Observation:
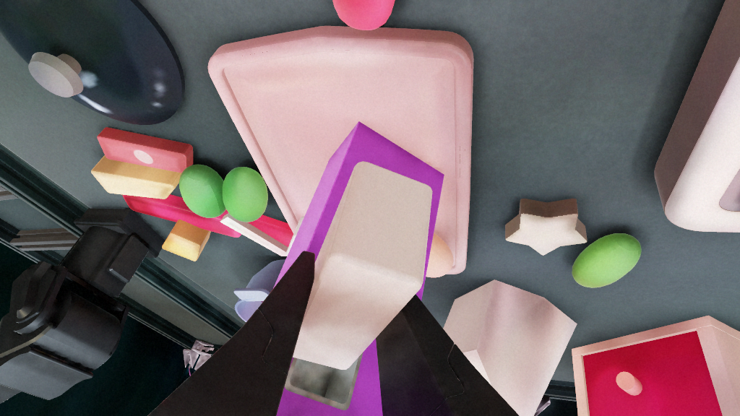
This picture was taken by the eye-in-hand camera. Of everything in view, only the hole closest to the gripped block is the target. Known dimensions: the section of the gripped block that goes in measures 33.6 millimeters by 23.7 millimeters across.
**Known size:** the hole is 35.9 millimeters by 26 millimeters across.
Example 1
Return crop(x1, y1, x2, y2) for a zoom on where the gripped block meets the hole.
crop(180, 26, 570, 416)
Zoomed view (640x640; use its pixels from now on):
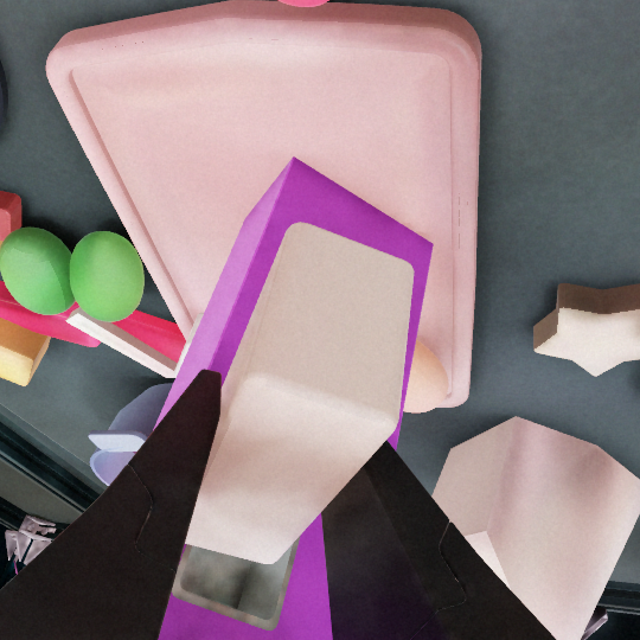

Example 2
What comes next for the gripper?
Swing the gripped block's back end 12° down in the image and 6° away from the camera, pivoting on its leading end. Twist it 3° clockwise, as seen from its back end. Shift the gripped block 11.2 mm down in the image and 6.1 mm away from the camera. Then push it straight in.

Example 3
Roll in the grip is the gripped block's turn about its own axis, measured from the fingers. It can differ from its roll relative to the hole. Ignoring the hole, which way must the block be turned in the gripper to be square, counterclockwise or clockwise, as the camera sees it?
It must be turned counterclockwise in the gripper.

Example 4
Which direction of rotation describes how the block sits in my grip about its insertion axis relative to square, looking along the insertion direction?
Clockwise

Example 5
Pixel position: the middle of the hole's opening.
[247, 534]

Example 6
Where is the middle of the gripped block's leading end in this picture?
[241, 485]

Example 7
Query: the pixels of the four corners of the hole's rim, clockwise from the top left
[225, 451], [307, 489], [271, 624], [177, 587]

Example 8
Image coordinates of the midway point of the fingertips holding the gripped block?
[285, 397]

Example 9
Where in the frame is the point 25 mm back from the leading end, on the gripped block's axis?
[268, 441]

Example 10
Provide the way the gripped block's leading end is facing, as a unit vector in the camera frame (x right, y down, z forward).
[-0.31, 0.58, 0.75]

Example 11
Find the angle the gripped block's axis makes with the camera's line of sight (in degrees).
25

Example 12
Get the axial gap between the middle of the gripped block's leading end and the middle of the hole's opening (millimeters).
19.0

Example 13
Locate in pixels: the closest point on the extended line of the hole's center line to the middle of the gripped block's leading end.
[281, 520]

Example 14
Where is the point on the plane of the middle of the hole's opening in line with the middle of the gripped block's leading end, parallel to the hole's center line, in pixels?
[211, 502]
